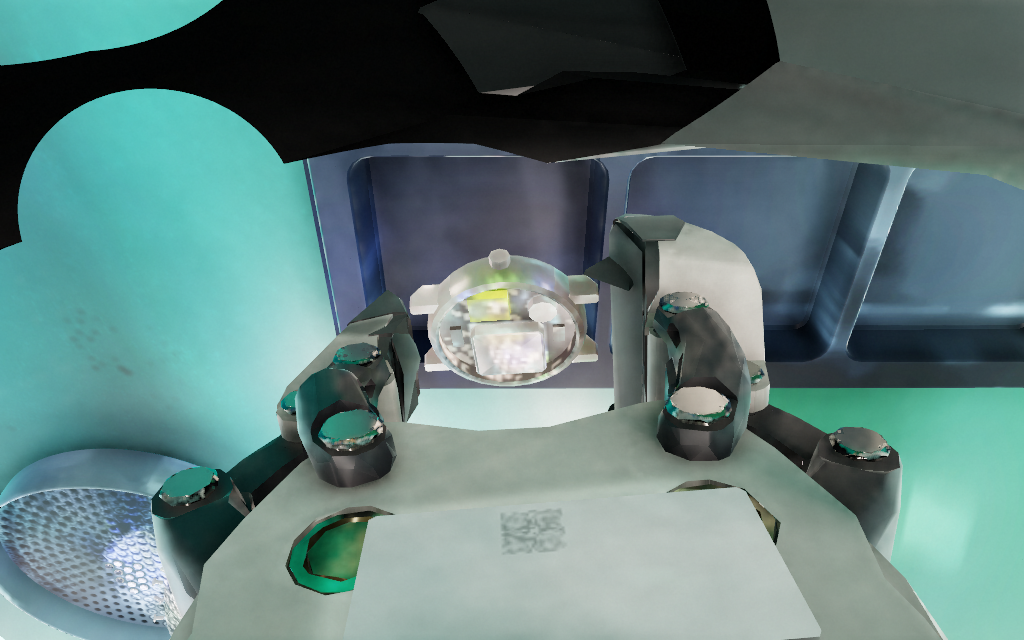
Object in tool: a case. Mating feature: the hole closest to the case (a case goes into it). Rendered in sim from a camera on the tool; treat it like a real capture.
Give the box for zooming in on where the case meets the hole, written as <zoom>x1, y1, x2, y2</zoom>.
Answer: <zoom>190, 80, 710, 600</zoom>
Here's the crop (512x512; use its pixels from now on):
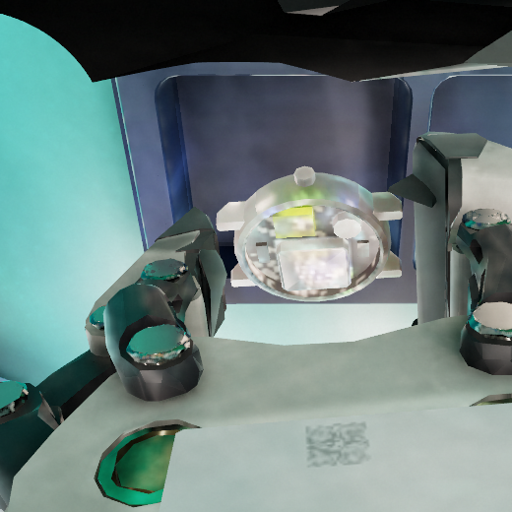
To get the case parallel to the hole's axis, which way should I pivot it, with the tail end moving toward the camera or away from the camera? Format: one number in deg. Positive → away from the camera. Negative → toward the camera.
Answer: -8
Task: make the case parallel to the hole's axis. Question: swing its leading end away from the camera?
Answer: yes
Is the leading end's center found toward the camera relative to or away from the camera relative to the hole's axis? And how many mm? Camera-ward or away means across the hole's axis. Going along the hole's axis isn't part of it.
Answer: 0 mm
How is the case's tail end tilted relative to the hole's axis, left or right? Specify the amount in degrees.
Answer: right, 1°
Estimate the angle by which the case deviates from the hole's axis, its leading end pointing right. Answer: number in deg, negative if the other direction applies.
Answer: -1
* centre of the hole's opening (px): [286, 186]
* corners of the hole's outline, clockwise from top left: [152, 75], [413, 75], [395, 277], [183, 277]
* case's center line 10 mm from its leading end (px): [312, 255]
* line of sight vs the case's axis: 45°
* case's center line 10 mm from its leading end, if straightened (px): [312, 250]
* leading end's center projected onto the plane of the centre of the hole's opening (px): [312, 186]
